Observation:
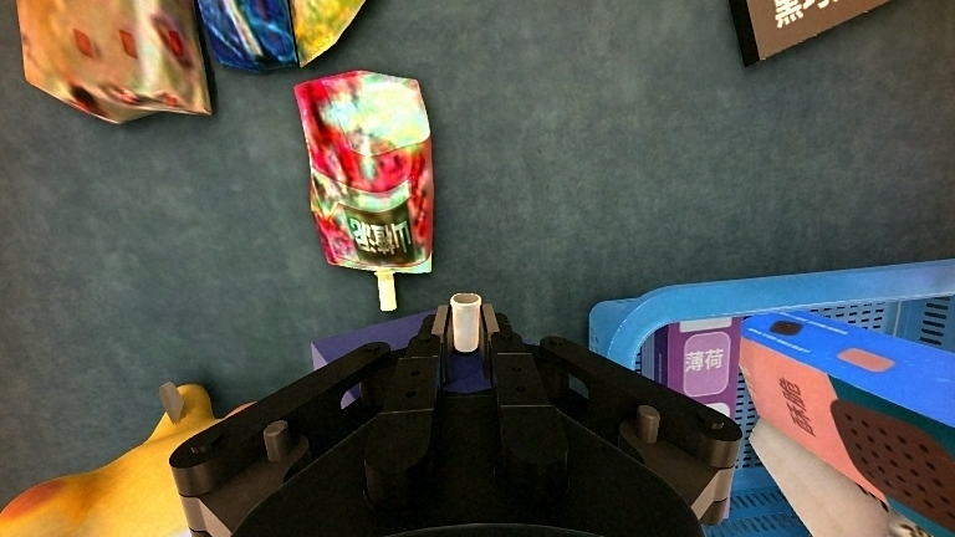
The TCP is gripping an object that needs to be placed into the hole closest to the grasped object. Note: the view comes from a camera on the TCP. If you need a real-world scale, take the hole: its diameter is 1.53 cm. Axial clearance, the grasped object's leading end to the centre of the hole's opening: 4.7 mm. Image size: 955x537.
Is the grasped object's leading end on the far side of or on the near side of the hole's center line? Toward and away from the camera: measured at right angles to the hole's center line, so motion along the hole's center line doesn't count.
Near side
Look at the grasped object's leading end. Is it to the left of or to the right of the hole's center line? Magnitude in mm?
Right, 0.5 mm
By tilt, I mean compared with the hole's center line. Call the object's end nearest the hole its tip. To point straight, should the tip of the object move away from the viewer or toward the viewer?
toward
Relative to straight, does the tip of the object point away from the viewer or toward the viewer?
away
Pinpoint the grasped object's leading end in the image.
[466, 345]
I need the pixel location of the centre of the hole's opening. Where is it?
[465, 349]
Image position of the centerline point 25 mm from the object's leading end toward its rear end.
[465, 303]
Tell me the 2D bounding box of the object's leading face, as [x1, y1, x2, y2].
[454, 339, 478, 352]
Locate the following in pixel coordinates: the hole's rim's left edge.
[451, 350]
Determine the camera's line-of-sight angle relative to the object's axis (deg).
56 degrees
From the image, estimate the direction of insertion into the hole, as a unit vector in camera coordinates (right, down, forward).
[0.01, 0.98, 0.18]
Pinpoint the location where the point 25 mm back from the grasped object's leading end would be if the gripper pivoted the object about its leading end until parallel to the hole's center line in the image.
[465, 300]
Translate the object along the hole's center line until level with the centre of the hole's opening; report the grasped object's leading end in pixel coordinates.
[466, 354]
